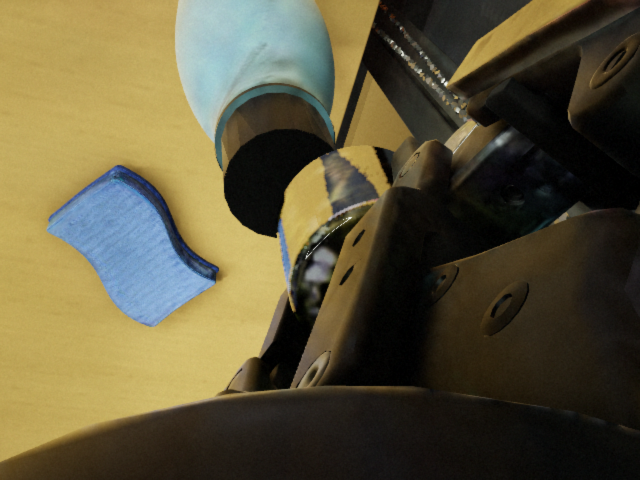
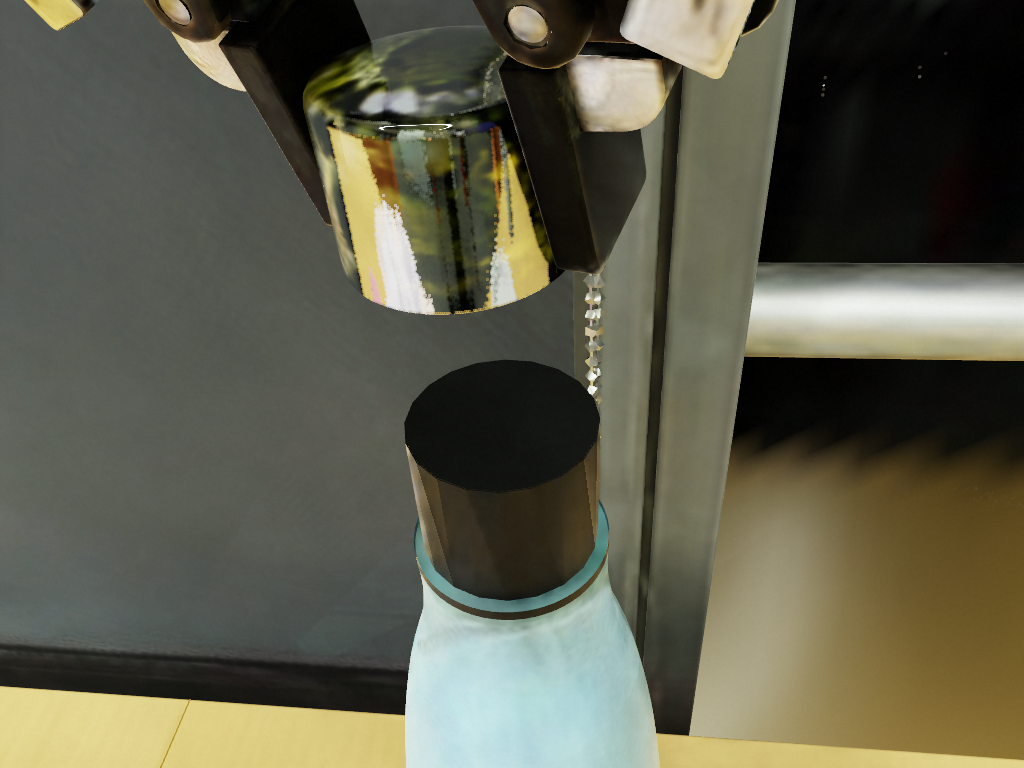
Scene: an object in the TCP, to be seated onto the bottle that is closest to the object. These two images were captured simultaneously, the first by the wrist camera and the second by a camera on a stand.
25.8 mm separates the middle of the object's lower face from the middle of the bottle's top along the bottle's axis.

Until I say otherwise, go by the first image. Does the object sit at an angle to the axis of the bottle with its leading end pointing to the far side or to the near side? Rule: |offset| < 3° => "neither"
neither
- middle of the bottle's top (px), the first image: [285, 186]
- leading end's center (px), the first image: [355, 219]
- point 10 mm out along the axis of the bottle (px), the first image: [289, 203]
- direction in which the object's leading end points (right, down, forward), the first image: [-0.15, -0.50, 0.85]
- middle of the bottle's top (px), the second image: [501, 419]
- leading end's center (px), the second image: [460, 248]
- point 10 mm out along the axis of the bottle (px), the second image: [497, 374]
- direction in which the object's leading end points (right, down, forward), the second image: [0.07, 0.76, 0.64]
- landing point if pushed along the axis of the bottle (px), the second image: [474, 369]
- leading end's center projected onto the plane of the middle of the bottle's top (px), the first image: [337, 174]
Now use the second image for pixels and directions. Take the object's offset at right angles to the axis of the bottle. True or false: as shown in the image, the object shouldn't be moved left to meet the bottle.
True
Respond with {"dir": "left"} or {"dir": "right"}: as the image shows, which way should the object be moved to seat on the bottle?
{"dir": "right"}
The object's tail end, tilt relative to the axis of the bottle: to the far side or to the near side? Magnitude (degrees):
0°
